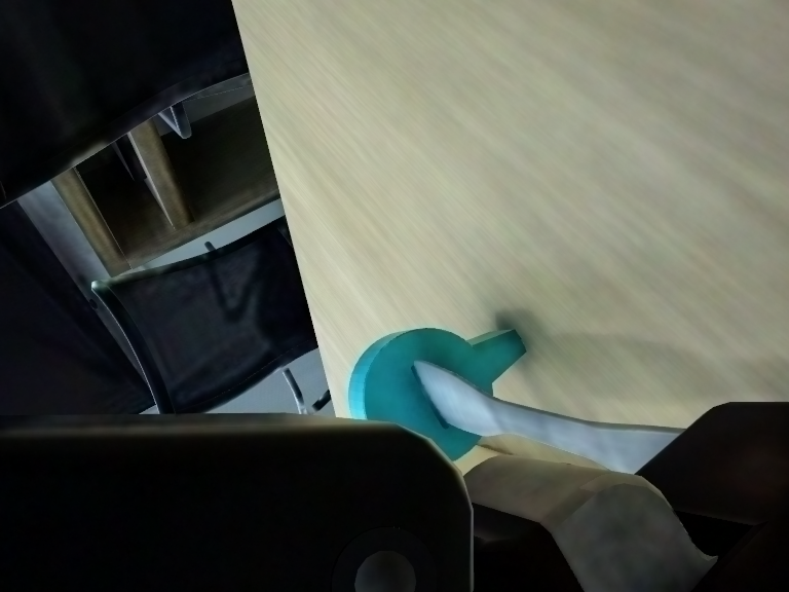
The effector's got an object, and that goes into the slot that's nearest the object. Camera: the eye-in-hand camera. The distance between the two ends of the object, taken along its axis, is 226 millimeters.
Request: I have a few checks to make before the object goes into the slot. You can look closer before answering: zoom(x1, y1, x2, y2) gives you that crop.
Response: zoom(350, 300, 560, 510)
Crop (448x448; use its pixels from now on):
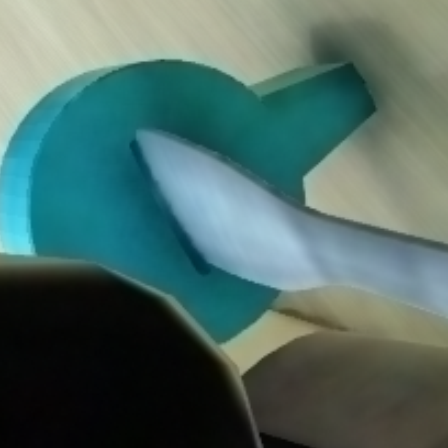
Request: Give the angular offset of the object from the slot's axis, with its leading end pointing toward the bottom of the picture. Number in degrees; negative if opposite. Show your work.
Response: Leading end at (162, 189)
50 mm back along its center line: (296, 228)
If it were straight, that would be at (301, 204)
The difference has a component of 24.7 px toward the bottom of the picture
At about 8.71 px/mm, that's 24.7 / 8.71 = 2.8 mm
Its rear end leans asin(2.8 / 50) = 3° that way, so its leading end points toward the top of the picture
Answer: -3
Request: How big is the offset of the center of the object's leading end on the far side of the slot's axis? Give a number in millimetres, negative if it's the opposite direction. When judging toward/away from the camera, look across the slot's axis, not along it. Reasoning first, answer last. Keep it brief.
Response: Leading end at (162, 189), slot at (170, 207)
Gap along the axis ≈ 2.9 mm
Pushed straight in, it lands at (156, 188)
Its miss has a component of 16.7 px nearer to the camera
Scale that way ≈ 6.31 px/mm
Offset = 16.7 / 6.31 = 2.6 mm
Answer: -2.6
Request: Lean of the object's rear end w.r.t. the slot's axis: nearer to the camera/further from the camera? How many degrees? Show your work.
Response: If it were straight, the object would be seen about 19° from end-on
It's seen about 19° from end-on
Its rear end leans 19 - 19 = 0°
Answer: 0°
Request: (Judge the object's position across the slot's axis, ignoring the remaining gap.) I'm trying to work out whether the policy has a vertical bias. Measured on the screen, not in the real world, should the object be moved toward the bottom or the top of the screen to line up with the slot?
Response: Bottom
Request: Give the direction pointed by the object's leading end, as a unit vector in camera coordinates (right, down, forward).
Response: [-0.27, 0.04, 0.96]
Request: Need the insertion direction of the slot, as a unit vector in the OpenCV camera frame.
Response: [-0.28, 0.09, 0.96]
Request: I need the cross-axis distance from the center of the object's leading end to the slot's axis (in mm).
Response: 3.6 mm
